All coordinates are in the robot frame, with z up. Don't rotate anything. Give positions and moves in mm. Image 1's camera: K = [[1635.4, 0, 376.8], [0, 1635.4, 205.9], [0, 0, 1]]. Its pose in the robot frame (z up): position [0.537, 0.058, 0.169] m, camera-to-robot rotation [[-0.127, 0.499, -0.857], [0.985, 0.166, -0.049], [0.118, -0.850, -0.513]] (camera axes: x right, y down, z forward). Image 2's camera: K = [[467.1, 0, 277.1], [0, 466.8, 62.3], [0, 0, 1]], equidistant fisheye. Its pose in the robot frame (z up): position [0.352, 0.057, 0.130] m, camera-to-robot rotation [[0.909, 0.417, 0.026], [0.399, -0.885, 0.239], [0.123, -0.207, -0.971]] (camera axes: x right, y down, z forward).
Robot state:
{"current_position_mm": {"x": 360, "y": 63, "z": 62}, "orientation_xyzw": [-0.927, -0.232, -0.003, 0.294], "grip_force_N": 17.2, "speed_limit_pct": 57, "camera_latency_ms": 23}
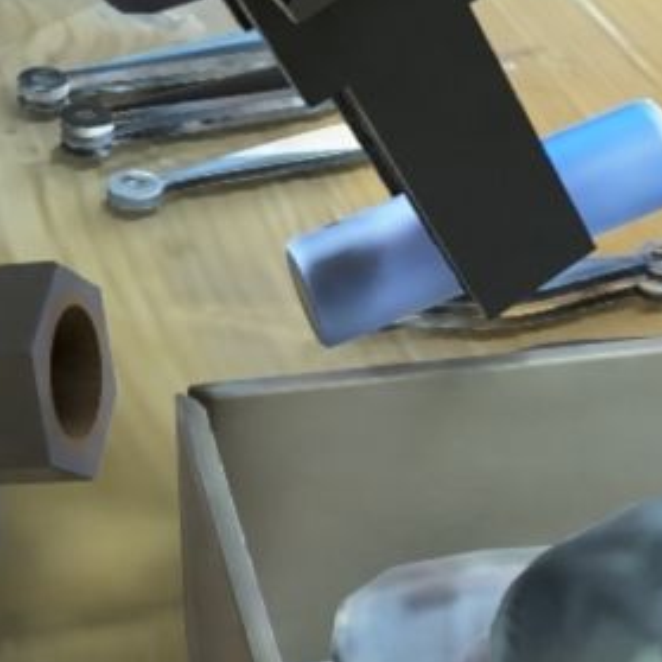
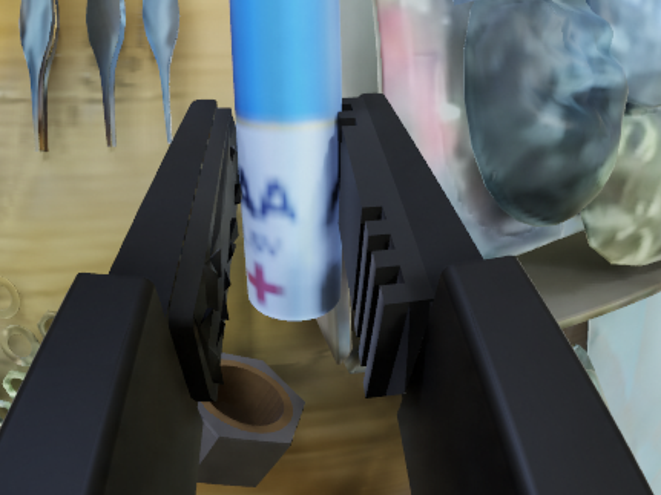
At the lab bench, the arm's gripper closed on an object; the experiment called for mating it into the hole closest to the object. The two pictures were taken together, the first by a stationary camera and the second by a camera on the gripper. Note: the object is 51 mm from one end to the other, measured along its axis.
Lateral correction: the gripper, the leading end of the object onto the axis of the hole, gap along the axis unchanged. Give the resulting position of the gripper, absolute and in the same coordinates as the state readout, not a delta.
{"x": 363, "y": 65, "z": 55}
